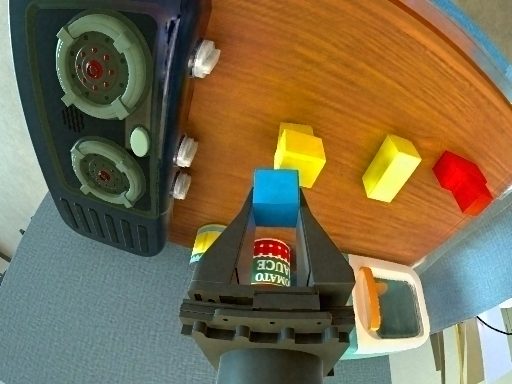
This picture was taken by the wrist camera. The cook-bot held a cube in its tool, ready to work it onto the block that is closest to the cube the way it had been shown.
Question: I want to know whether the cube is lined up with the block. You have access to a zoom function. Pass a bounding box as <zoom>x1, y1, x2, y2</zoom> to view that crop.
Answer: <zoom>200, 120, 340, 260</zoom>
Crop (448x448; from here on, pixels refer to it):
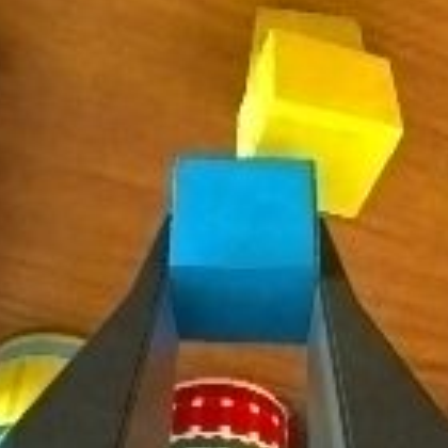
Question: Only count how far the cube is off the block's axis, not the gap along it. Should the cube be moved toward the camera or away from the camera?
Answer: toward the camera
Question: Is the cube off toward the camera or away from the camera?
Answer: away from the camera
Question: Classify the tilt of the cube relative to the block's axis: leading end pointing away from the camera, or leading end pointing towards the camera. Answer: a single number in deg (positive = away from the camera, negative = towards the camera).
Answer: -6
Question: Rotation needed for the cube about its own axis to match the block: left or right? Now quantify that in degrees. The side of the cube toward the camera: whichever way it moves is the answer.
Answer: 15 deg right
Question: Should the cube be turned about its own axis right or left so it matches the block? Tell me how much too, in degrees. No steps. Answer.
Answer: 15 deg right
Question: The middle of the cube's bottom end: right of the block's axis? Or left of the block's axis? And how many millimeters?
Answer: 16.2 mm left
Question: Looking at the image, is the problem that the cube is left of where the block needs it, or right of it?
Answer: It's left of it.
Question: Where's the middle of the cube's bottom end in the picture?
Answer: (245, 198)
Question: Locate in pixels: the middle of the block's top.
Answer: (317, 162)
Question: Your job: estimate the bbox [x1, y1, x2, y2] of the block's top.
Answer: [233, 95, 405, 221]
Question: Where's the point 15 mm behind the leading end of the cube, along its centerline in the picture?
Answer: (243, 252)
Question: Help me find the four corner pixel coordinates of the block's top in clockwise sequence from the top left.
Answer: (271, 95), (405, 131), (356, 221), (233, 192)
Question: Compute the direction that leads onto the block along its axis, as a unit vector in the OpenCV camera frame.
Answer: [0.09, -0.72, 0.69]
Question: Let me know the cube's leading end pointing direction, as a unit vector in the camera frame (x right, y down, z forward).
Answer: [0.08, -0.79, 0.61]
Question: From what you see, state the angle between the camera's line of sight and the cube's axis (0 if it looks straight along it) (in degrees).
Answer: 50
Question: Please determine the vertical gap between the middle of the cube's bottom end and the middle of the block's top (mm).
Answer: 6.7
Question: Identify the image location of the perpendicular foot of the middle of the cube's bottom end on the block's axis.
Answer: (318, 182)
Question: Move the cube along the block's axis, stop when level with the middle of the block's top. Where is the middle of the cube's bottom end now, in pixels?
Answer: (245, 178)
